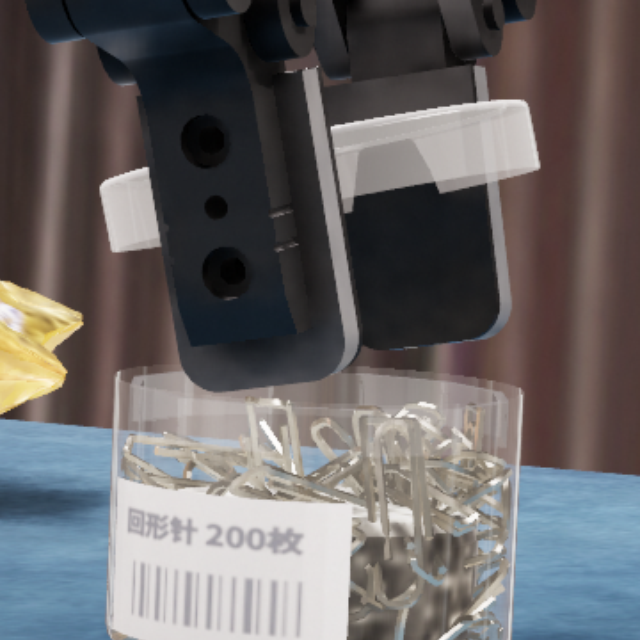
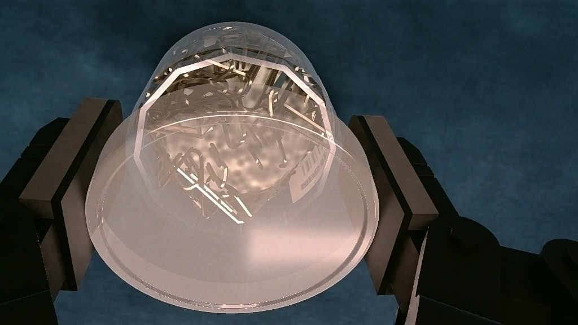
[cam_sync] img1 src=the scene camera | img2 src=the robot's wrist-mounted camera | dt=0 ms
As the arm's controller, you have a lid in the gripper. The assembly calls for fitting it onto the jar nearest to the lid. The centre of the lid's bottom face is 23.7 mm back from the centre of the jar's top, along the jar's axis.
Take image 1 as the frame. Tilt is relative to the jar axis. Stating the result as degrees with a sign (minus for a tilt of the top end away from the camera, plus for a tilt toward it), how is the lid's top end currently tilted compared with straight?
-5°

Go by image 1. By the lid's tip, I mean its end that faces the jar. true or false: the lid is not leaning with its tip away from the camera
true

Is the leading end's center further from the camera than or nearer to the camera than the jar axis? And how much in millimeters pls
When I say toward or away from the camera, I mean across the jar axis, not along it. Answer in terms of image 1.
0 mm

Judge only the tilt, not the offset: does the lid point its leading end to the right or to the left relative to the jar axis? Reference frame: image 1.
Right

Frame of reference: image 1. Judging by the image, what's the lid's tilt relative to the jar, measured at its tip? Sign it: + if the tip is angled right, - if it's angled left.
14°
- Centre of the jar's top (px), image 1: (319, 389)
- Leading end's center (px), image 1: (325, 209)
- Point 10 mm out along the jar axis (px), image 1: (322, 313)
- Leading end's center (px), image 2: (236, 199)
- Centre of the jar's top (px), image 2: (236, 153)
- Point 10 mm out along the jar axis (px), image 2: (236, 170)
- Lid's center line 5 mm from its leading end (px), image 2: (236, 216)
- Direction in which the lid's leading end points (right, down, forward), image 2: [-0.07, -0.64, 0.77]
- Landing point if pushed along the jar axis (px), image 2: (237, 153)
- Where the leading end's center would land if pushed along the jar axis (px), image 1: (318, 389)
